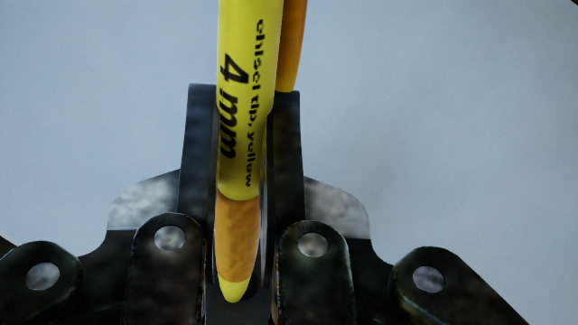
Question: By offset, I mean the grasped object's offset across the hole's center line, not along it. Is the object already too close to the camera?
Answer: Yes
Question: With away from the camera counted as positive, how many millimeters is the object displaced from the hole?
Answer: -4.5 mm
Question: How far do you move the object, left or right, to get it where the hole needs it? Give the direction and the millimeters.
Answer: 2.0 mm right
